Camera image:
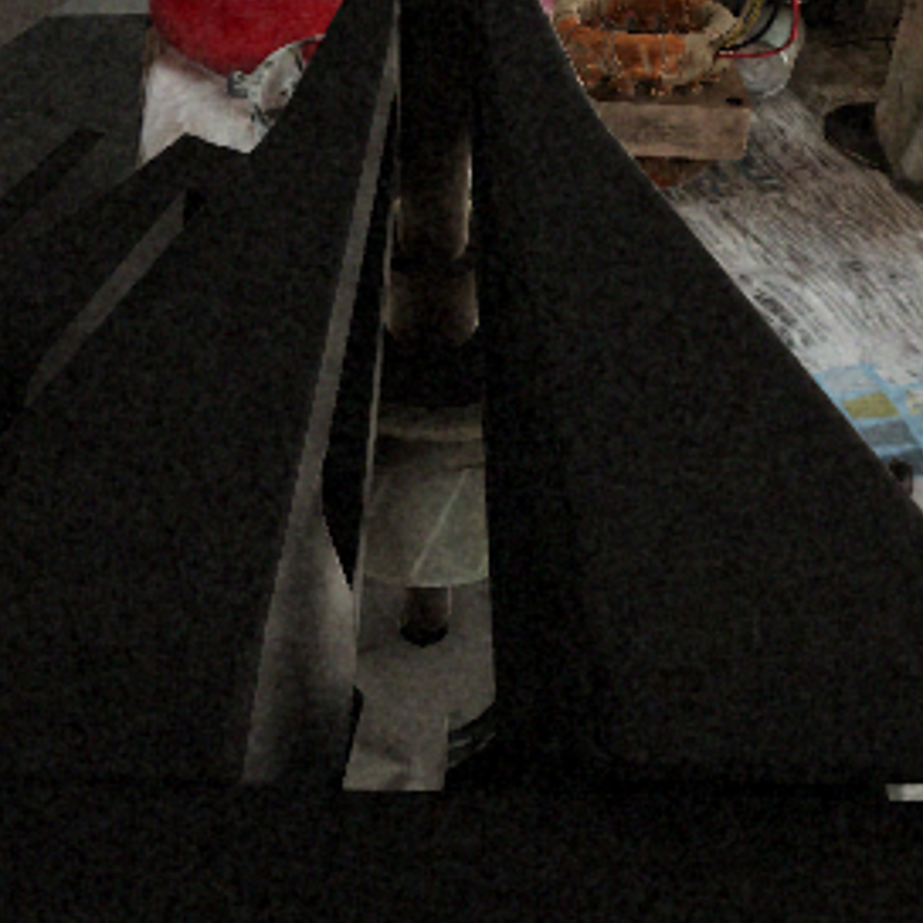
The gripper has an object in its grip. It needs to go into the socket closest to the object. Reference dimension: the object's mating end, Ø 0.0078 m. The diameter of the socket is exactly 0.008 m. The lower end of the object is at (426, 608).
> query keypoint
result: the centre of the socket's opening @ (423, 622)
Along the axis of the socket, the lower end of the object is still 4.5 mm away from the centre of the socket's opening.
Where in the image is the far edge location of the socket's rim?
(424, 598)
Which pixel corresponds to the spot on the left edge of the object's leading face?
(402, 607)
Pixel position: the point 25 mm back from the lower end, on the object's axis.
(428, 511)
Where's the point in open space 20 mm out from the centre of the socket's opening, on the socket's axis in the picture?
(425, 540)
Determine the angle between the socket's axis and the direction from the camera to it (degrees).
34
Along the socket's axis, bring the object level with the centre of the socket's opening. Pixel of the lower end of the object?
(426, 625)
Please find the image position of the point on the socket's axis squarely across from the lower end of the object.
(424, 604)
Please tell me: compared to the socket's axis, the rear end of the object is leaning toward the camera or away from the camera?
Toward
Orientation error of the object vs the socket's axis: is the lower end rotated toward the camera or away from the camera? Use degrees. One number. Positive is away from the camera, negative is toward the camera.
4
